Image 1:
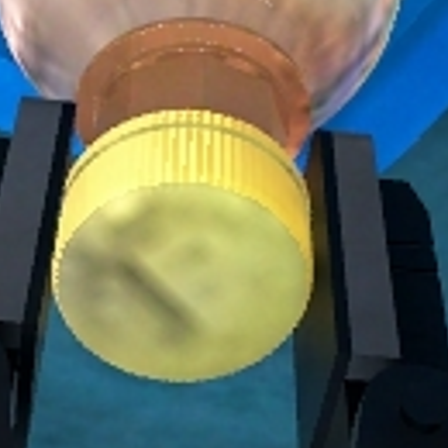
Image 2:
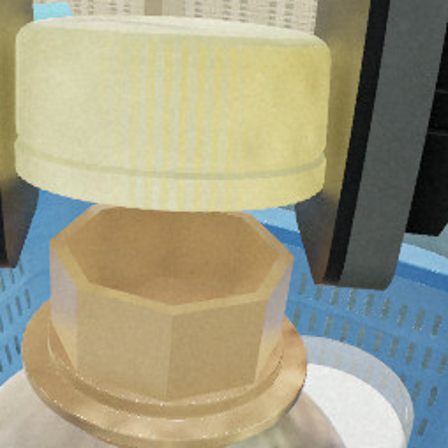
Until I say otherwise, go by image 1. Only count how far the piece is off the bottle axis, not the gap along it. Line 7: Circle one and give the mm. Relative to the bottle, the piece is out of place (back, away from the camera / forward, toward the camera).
Forward, toward the camera, 2 mm
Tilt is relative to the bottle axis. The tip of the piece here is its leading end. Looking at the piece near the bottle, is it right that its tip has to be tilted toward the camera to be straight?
Yes
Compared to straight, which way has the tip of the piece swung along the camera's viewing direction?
Away from the camera
